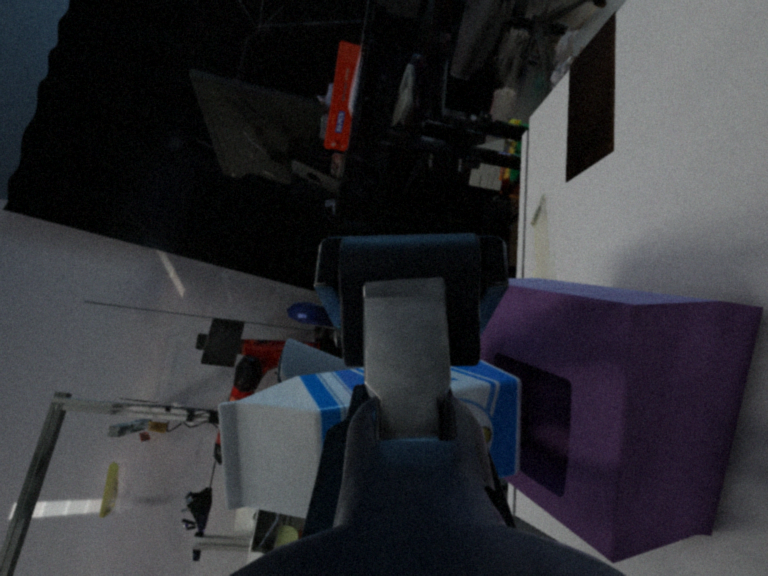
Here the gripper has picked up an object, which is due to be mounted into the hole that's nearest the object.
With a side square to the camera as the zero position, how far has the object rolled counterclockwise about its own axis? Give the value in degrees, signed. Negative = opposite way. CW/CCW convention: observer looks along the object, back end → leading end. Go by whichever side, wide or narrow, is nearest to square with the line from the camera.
-26
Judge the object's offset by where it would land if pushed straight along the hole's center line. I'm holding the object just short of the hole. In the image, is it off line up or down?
up
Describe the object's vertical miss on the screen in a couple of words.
Too far up
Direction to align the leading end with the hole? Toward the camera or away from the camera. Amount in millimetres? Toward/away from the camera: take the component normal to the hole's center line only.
toward, 10.9 mm
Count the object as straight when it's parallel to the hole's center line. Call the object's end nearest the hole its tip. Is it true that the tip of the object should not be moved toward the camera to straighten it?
Yes
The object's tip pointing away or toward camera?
toward
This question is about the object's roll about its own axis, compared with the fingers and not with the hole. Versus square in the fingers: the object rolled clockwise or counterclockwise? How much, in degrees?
clockwise, 5°
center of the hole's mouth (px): (525, 419)
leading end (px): (494, 408)
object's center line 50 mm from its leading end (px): (380, 429)
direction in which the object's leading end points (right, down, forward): [0.94, -0.07, 0.34]
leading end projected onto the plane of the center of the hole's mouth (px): (506, 407)
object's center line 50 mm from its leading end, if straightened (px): (382, 424)
